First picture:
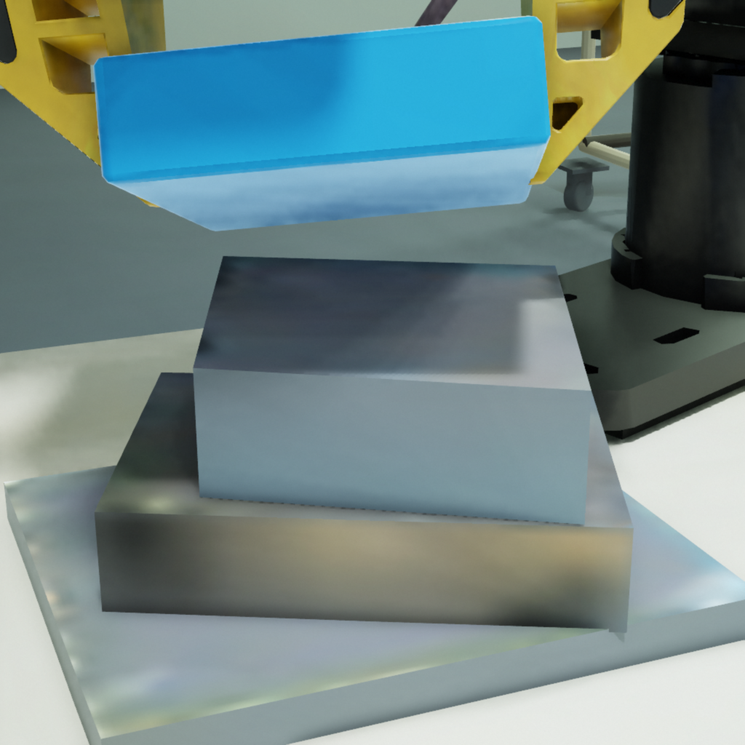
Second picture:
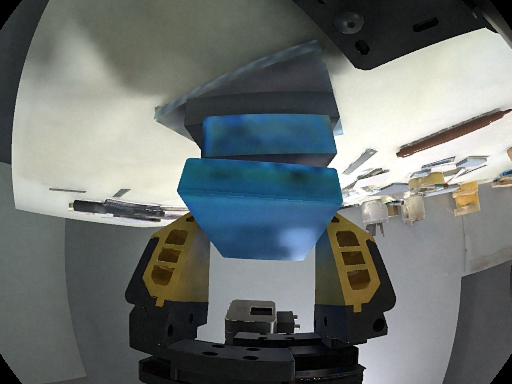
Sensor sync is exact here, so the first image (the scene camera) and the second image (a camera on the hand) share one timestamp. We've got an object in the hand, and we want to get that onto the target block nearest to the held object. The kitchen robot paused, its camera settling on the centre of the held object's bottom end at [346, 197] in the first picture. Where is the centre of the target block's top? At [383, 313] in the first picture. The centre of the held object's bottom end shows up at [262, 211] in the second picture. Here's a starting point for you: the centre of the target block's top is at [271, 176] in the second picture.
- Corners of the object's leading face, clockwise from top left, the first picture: [86, 185], [551, 144], [527, 205], [208, 232]
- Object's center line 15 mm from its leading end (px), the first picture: [339, 113]
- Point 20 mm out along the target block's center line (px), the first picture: [383, 208]
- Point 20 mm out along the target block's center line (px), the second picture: [273, 206]
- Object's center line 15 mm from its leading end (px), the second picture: [261, 233]
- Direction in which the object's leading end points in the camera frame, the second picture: [0.05, -0.84, 0.54]
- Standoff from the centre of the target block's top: 22.2 mm
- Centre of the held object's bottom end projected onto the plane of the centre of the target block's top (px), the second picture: [260, 177]
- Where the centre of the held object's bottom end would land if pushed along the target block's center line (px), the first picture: [347, 314]
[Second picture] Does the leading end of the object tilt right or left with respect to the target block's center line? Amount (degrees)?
Right, 4.6 degrees
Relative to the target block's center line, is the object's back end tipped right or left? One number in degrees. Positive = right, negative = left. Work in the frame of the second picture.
-4.6
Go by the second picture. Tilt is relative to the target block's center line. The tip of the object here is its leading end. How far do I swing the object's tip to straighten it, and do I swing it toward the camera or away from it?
19.6°, toward the camera
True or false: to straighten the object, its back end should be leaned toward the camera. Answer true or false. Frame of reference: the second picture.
false
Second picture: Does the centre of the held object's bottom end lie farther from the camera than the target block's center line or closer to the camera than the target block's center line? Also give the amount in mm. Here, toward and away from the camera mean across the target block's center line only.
Farther, 0.3 mm
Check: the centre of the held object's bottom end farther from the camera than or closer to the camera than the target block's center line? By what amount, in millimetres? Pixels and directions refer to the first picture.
Closer, 0.1 mm
